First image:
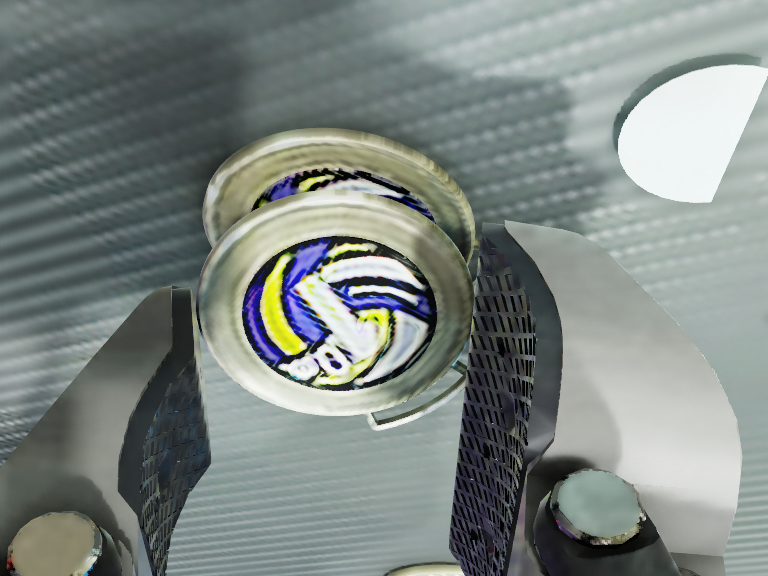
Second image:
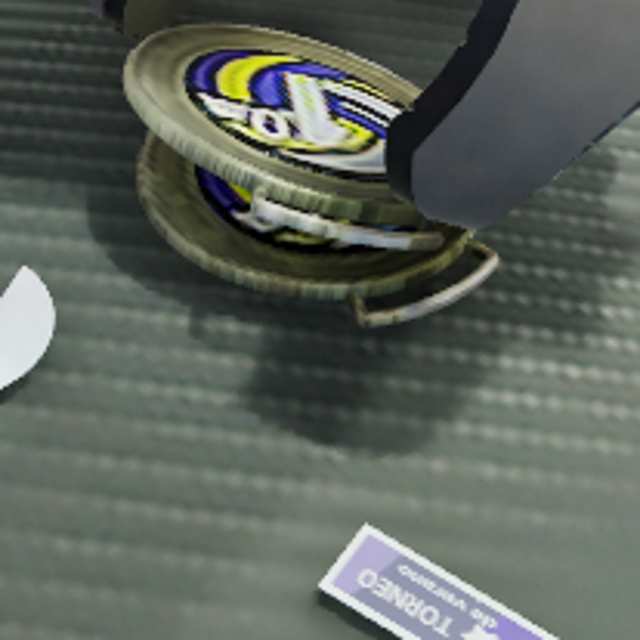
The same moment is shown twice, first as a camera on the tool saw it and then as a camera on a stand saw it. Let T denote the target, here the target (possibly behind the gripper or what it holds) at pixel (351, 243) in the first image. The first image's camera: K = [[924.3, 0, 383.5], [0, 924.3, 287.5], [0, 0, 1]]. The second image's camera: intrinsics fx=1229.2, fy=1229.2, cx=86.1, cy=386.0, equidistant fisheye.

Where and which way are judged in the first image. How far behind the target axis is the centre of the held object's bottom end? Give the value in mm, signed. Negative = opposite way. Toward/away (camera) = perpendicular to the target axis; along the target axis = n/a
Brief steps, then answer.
The first image: leading end at [345, 317], target at [351, 243]
The second image: leading end at [308, 131], target at [323, 175]
Let g be the gap along the axis, d the offset away from the first image's camera, and s the offset to the right in the first image
s ≈ 0.5 mm
In the first image it looks 10.7 mm out along the axis: 0.76 g + 0.65 d = 10.7
In the second image it looks 4.4 mm out along the axis: 0.78 g - 0.55 d - 0.31 s = 4.4
Solving: g = 9.6 mm, d = 5.3 mm
Answer: 5.3

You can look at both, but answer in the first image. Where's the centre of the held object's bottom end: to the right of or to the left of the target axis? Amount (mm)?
0.5 mm right

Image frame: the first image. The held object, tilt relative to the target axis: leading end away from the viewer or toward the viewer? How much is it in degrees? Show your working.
If it were straight, the held object would be seen about 54° from end-on
It's seen about 38° from end-on
Its tail end leans 54 - 38 = 16° toward the viewer, so its leading end points away from the viewer
Answer: 16 degrees away
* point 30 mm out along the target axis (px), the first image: [327, 423]
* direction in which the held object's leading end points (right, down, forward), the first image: [-0.03, -0.59, 0.81]
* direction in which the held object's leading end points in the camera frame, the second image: [-0.21, 0.75, 0.62]
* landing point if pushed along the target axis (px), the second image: [300, 201]
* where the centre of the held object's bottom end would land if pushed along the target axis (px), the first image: [352, 266]
